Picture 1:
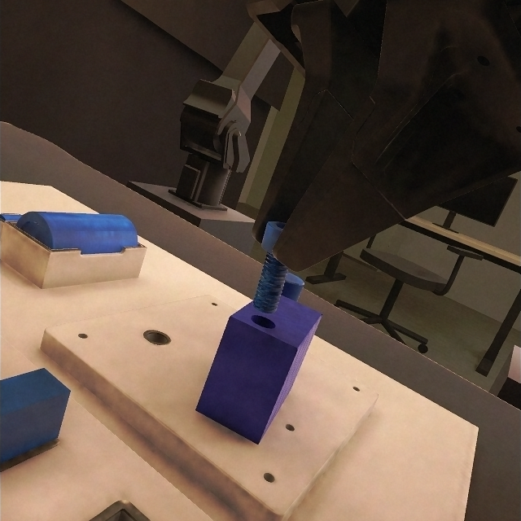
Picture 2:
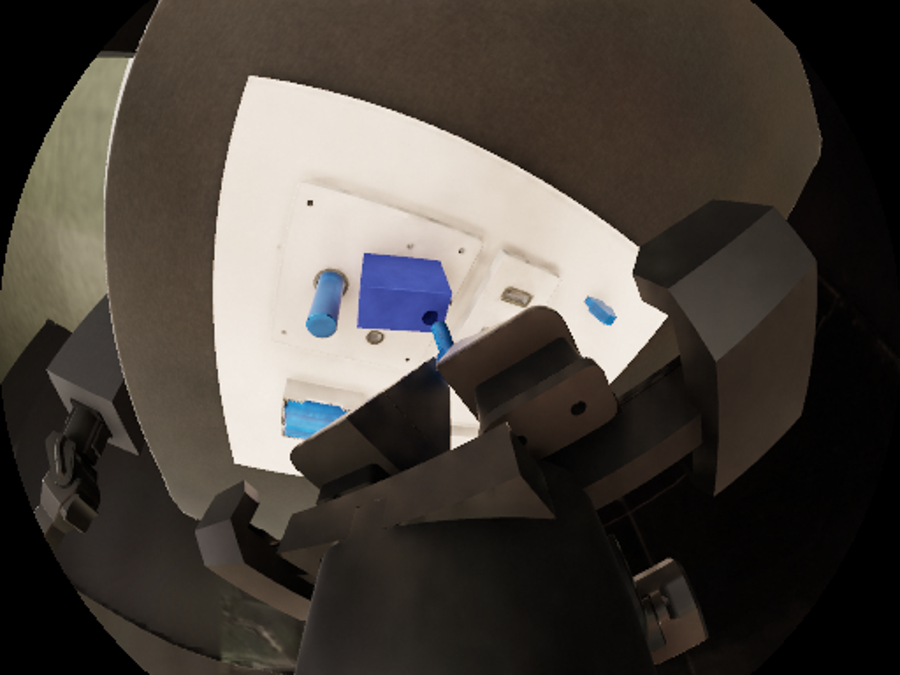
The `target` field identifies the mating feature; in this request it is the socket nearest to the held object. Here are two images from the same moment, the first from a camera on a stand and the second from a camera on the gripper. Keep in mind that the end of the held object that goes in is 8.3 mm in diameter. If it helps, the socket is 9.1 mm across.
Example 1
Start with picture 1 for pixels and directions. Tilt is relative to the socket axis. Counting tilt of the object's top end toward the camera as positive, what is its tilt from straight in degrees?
4°
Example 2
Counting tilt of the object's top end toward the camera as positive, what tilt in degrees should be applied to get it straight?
-4°
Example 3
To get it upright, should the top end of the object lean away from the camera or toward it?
away
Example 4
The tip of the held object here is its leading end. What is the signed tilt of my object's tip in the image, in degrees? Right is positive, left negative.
5°
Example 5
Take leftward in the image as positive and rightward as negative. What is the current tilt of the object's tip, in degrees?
-5°
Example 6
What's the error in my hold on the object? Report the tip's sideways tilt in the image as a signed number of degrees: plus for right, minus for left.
5°
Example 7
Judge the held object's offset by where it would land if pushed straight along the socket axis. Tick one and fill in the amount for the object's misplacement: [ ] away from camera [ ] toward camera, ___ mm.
Toward camera, 3 mm
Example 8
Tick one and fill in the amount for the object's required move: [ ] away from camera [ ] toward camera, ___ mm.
Away from camera, 3 mm
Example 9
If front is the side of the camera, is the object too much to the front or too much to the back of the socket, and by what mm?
Too much to the front, 3 mm.
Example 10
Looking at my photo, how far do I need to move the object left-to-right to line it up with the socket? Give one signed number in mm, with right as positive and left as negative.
+1 mm
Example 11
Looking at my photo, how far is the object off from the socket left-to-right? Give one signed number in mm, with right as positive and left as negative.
-1 mm
